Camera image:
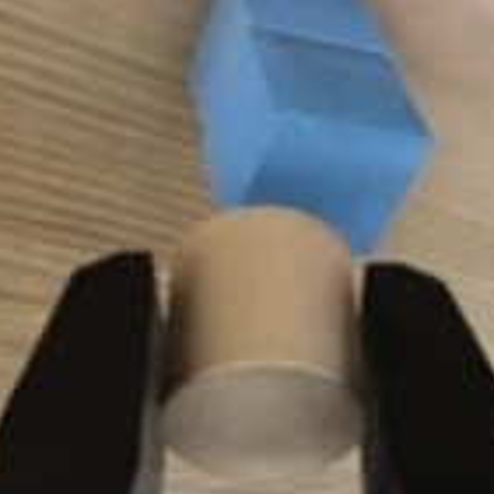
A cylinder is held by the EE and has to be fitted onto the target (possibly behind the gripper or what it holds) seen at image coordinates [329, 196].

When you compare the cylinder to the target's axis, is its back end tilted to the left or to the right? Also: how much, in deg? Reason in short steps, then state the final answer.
Leading end at [262, 267]
20 mm back along its center line: [262, 371]
If it were straight, that would be at [290, 368]
The difference has a component of 27.2 px to the left
At about 6.97 px/mm, that's 27.2 / 6.97 = 3.9 mm
Its back end leans asin(3.9 / 20) = 11° that way, so its leading end points to the right
So: 11° left

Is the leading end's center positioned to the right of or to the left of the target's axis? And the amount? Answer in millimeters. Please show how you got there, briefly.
Leading end at [262, 267], target at [329, 196]
Gap along the axis ≈ 11.7 mm
Pushed straight on, it lands at [248, 217]
Its miss has a component of 83.1 px to the left
Scale that way ≈ 5.89 px/mm
Offset = 83.1 / 5.89 = 14.1 mm
So: 14.1 mm left

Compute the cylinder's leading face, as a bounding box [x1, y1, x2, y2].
[171, 202, 352, 324]

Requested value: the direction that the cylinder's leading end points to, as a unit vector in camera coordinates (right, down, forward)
[-0.03, -0.68, 0.73]
